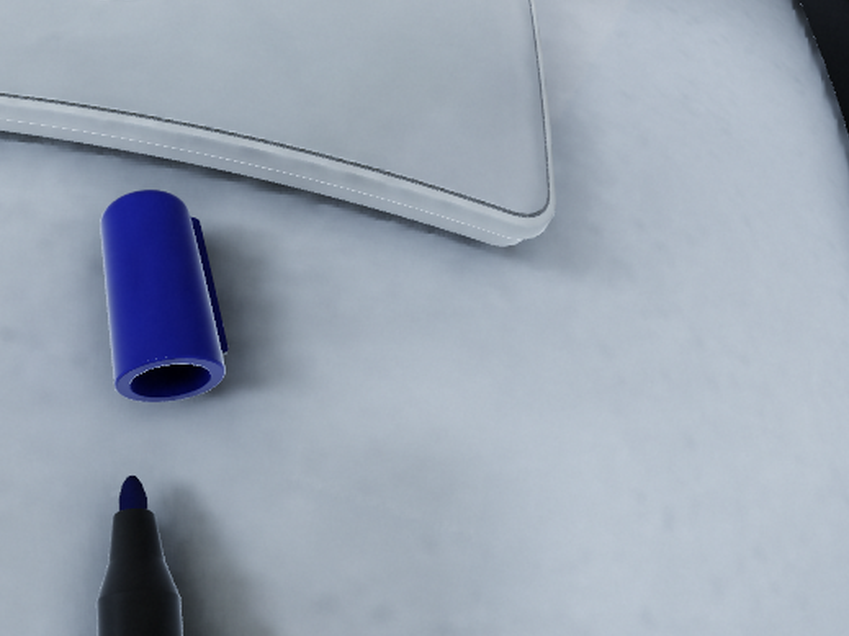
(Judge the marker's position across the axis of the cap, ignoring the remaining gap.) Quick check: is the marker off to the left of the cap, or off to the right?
It's off to the left.
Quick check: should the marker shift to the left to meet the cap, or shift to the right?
It should shift to the right.
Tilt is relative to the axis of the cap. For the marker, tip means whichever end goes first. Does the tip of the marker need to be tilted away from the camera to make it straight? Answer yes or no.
no
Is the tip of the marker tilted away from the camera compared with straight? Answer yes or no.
yes
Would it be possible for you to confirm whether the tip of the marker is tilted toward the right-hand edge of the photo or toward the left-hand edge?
It is tilted toward the right-hand edge.
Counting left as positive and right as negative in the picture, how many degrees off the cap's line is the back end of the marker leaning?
3.4°
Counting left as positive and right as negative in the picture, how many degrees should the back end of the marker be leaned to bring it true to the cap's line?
-3.4°
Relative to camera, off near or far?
Far
